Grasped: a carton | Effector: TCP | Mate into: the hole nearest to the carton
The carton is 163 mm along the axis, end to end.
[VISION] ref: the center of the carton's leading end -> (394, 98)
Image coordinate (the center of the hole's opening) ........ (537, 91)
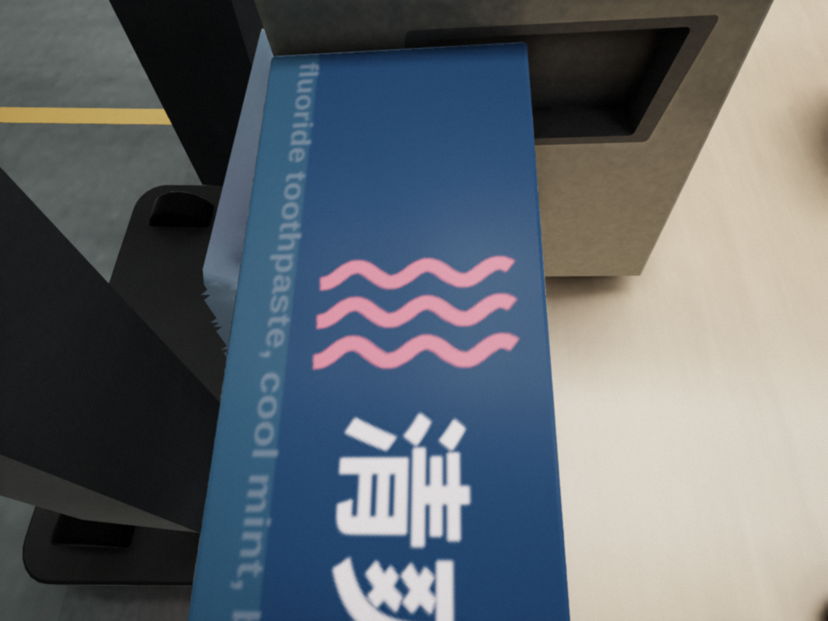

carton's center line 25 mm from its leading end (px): (389, 191)
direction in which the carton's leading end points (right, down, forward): [0.03, -0.92, 0.40]
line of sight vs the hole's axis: 41.4 degrees
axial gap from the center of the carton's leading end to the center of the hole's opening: 3.3 mm
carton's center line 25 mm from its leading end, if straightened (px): (386, 184)
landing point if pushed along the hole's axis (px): (395, 88)
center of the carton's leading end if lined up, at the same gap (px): (538, 101)
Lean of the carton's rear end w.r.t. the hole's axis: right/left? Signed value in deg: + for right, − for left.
0.8
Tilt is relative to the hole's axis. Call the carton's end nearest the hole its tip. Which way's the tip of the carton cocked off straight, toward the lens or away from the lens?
Toward
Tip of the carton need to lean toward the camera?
No
